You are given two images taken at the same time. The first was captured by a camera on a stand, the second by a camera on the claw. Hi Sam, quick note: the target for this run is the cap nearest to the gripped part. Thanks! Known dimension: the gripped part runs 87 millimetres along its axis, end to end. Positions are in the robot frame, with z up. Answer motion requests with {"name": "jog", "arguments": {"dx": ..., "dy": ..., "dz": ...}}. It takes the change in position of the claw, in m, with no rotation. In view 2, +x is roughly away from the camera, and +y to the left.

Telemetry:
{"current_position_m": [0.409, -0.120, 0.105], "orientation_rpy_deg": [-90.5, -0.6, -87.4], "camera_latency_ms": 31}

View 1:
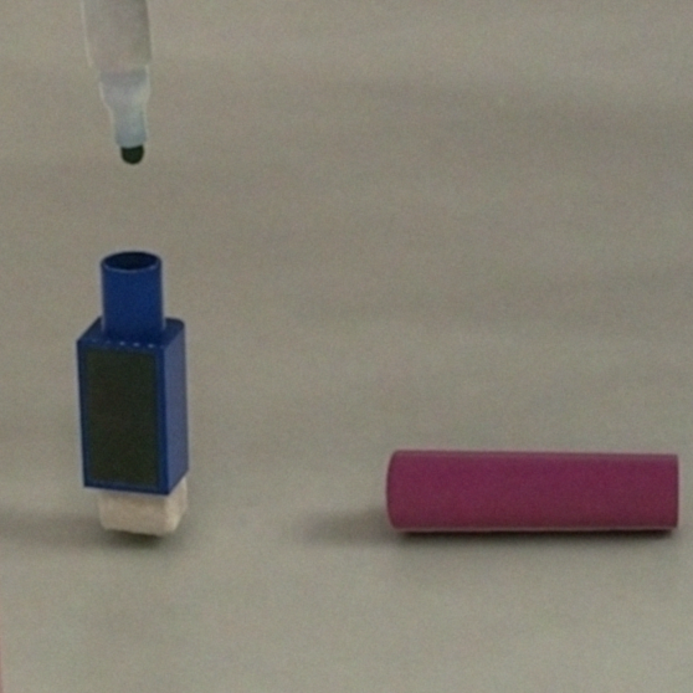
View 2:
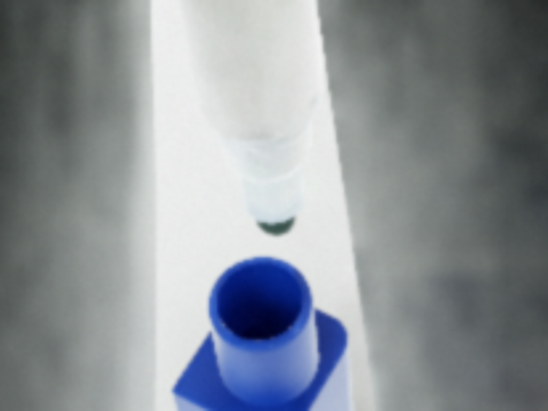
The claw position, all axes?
[0.409, -0.120, 0.105]
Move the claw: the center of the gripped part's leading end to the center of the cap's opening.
{"name": "jog", "arguments": {"dx": 0.002, "dy": 0.002, "dz": -0.014}}
